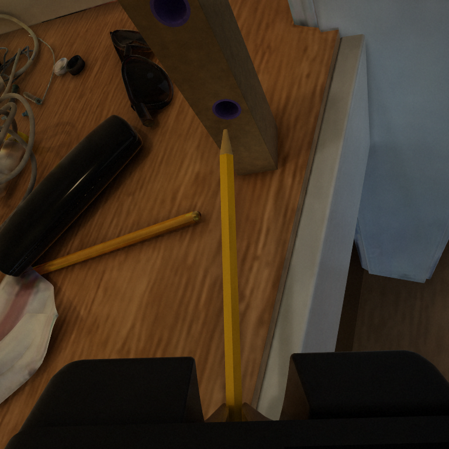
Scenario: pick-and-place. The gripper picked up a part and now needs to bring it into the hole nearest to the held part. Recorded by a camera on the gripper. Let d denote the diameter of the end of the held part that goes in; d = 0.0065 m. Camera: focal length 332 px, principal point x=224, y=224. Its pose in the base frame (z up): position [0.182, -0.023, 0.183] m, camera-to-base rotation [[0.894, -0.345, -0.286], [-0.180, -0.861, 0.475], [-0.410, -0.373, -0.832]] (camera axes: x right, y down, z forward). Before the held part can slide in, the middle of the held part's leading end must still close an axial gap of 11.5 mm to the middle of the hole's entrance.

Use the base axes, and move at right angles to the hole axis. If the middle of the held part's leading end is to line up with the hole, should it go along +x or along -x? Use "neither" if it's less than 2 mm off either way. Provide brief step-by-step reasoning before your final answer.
Move right ≈ -0.2 mm, along [0.86, -0.24, -0.45]
Move to the far side ≈ -1.7 mm, along [-0.44, 0.12, -0.89]
x: -0.2 × 0.86 + -1.7 × -0.44 = 0.6 mm
Answer: neither

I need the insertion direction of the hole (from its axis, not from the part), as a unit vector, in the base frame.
[0.27, 0.96, 0.00]

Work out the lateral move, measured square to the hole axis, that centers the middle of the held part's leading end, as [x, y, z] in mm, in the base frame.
[0.6, -0.2, 1.6]

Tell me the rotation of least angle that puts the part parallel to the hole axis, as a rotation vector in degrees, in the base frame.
[-10, 3, -1]

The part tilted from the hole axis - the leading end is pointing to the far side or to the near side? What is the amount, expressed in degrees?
near side, 9 degrees

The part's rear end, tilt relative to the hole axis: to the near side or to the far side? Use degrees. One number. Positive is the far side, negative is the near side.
9

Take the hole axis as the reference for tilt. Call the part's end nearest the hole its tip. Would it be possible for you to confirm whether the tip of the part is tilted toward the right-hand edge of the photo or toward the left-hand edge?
It is tilted toward the left-hand edge.

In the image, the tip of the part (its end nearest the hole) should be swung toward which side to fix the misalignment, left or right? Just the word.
right

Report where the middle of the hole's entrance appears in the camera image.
x=226, y=109

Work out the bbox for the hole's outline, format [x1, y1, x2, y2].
[214, 101, 238, 117]

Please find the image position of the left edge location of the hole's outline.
x=214, y=108

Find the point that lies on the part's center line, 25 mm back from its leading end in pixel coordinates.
x=226, y=176

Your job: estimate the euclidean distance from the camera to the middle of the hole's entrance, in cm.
18.1 cm

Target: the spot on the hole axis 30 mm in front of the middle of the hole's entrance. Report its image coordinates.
x=222, y=159

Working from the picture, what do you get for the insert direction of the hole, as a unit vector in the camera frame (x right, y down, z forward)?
[0.06, -0.92, 0.38]

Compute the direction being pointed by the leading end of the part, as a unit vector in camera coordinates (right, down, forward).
[-0.03, -0.97, 0.24]

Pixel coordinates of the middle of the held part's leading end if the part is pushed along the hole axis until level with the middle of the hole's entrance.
x=226, y=112

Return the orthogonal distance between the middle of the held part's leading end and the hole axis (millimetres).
1.7 mm
